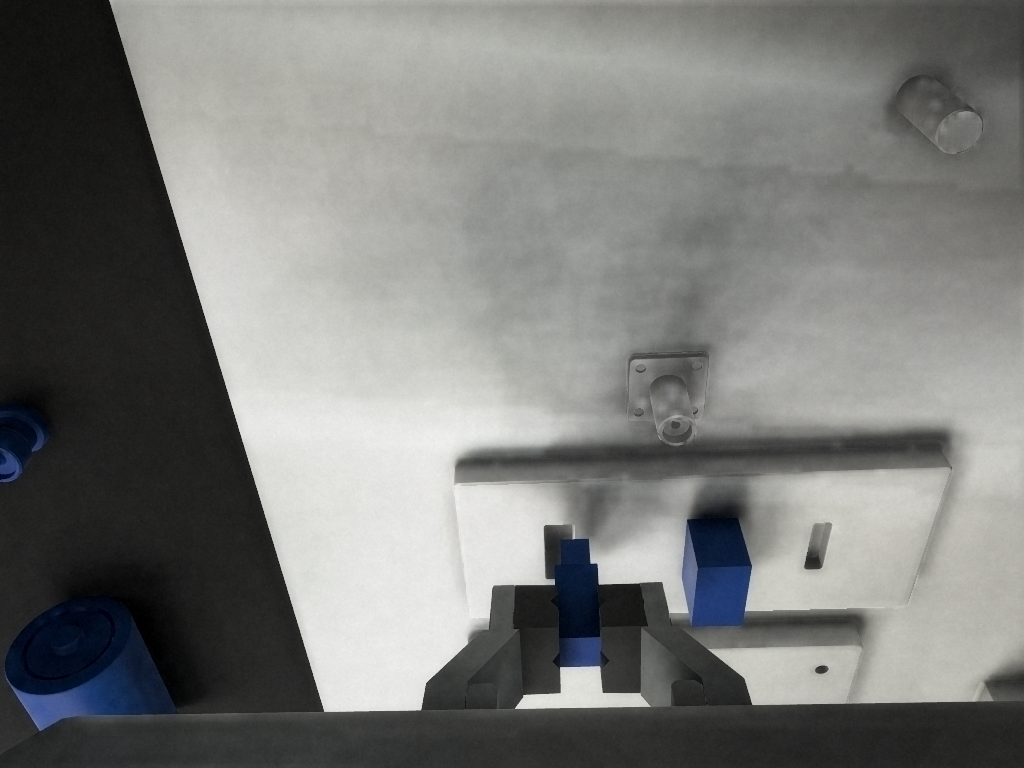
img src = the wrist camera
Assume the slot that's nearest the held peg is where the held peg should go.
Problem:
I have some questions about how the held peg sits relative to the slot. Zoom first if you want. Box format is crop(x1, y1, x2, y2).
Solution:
crop(450, 450, 680, 680)
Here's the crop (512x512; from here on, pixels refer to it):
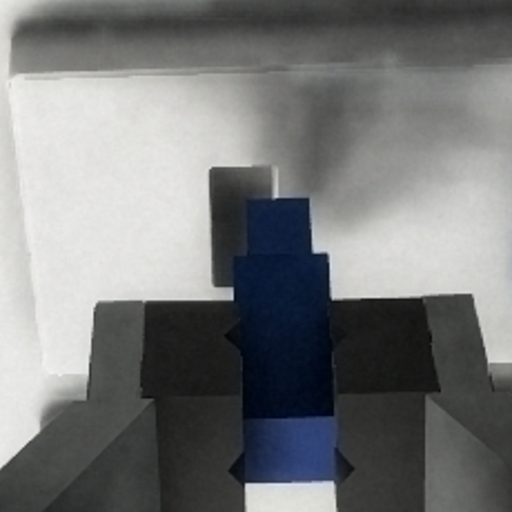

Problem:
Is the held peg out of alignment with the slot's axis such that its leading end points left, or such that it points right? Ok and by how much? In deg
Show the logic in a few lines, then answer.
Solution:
Leading end at (279, 259)
20 mm back along its center line: (287, 408)
If it were straight, that would be at (290, 411)
The difference has a component of 3.0 px left
At about 10.04 px/mm, that's 3.0 / 10.04 = 0.3 mm
Its rear end leans asin(0.3 / 20) = 1° that way, so its leading end points right
So: 1° right

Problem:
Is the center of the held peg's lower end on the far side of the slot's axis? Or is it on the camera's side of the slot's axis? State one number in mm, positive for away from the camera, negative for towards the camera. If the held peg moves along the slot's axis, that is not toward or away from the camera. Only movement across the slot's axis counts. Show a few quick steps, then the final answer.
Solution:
Leading end at (279, 259), slot at (244, 228)
Gap along the axis ≈ 8.3 mm
Pushed straight in, it lands at (275, 203)
Its miss has a component of 23.1 px towards the camera
Scale that way ≈ 6.21 px/mm
Offset = 23.1 / 6.21 = 3.7 mm
So: -3.7

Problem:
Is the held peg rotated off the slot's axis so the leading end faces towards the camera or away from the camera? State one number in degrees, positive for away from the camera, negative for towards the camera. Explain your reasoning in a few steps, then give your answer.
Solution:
Leading end at (279, 259)
20 mm back along its center line: (287, 408)
If it were straight, that would be at (290, 411)
The difference has a component of 3.7 px towards the camera
At about 6.39 px/mm, that's 3.7 / 6.39 = 0.6 mm
Its rear end leans asin(0.6 / 20) = 2° that way, so its leading end points away from the camera
So: +2

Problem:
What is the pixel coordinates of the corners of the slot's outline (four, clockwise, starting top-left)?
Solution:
(207, 168), (276, 165), (278, 286), (213, 288)

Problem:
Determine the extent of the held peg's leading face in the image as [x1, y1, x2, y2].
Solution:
[245, 197, 312, 319]

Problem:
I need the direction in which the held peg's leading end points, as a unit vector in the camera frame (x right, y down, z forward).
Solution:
[0.02, -0.56, 0.82]

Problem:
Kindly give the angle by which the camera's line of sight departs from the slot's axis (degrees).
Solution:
47

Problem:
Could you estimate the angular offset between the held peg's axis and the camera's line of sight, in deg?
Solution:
46

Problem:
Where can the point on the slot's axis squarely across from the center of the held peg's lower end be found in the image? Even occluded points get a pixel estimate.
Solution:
(247, 284)
